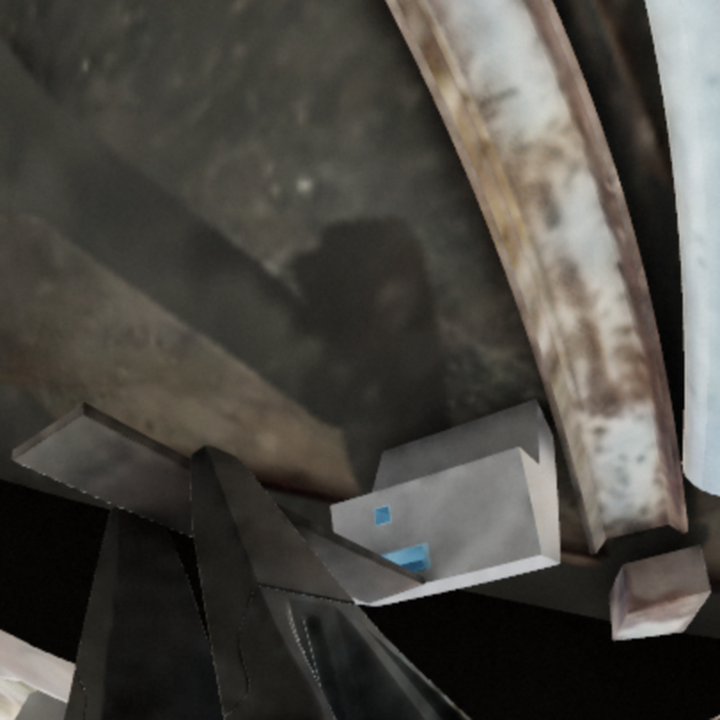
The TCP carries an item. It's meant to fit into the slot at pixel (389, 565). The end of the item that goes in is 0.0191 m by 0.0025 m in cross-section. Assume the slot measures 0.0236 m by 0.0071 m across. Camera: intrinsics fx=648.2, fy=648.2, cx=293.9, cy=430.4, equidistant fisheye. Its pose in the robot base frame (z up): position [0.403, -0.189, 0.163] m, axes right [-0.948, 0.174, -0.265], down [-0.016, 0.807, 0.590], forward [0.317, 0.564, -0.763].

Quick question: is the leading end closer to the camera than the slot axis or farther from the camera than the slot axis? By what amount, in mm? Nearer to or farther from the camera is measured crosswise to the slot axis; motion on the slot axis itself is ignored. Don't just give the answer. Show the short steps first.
Leading end at (397, 591), slot at (389, 565)
Gap along the axis ≈ 2.8 mm
Pushed straight in, it lands at (401, 592)
Its miss has a component of 17.5 px closer to the camera
Scale that way ≈ 2.94 px/mm
Offset = 17.5 / 2.94 = 6.0 mm
Answer: closer, 6.0 mm
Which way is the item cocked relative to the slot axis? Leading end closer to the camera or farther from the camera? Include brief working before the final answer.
If it were straight, the item would be seen about 28° from end-on
It's seen about 32° from end-on
Its rear end leans 32 - 28 = 4° farther from the camera, so its leading end points closer to the camera
Answer: closer
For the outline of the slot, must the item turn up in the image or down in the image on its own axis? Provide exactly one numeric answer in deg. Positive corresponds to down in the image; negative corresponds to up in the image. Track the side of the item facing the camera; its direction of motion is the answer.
8
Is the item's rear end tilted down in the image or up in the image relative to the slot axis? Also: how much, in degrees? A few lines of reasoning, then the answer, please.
Leading end at (397, 591)
50 mm back along its center line: (293, 546)
If it were straight, that would be at (296, 574)
The difference has a component of 27.5 px up in the image
At about 4.3 px/mm, that's 27.5 / 4.3 = 6.4 mm
Its rear end leans asin(6.4 / 50) = 7° that way, so its leading end points down in the image
Answer: up, 7°
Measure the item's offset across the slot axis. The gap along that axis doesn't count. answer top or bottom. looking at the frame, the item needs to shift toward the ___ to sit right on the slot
top
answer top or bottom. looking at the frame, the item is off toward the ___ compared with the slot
bottom
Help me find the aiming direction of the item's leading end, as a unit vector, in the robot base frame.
[-0.36, 0.82, -0.45]
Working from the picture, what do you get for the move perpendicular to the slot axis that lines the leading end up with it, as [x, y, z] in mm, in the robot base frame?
[4.7, -3.6, -7.4]
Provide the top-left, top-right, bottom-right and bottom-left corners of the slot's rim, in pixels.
(354, 562), (422, 545), (425, 568), (357, 584)
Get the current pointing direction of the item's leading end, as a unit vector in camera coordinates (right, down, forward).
[0.60, 0.40, 0.69]
